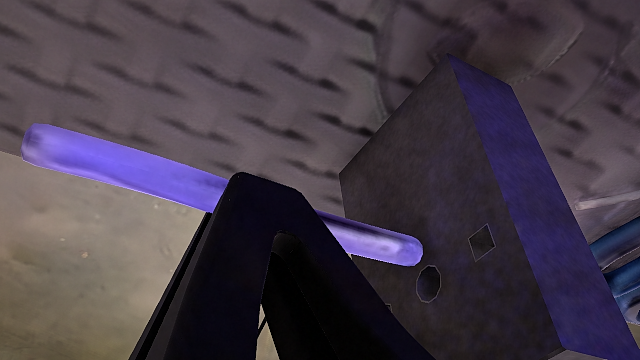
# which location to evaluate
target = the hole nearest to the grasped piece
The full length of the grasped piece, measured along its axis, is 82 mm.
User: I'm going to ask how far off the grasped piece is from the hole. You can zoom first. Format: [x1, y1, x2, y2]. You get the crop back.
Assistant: [320, 150, 520, 350]
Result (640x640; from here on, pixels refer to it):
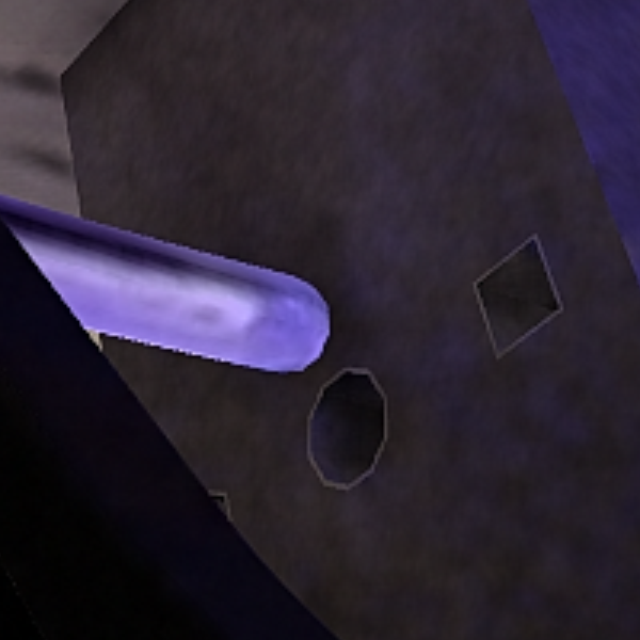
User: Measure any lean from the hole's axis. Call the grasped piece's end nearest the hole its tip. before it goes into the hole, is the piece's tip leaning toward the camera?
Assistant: no
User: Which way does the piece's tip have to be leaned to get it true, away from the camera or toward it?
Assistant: Toward
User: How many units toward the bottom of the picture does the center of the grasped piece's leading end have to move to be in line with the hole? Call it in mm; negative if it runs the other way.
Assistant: 5.7
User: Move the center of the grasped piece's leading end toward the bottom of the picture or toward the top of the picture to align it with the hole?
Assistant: Down
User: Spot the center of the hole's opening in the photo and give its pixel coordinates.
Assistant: (346, 427)
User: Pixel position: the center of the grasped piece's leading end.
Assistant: (307, 331)
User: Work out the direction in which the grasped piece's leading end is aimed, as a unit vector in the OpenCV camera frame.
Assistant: [0.81, 0.27, 0.51]
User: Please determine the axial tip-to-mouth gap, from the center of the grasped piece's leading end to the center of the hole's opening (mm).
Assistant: 6.1
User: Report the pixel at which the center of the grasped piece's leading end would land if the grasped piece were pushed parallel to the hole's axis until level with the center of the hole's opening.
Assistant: (372, 351)
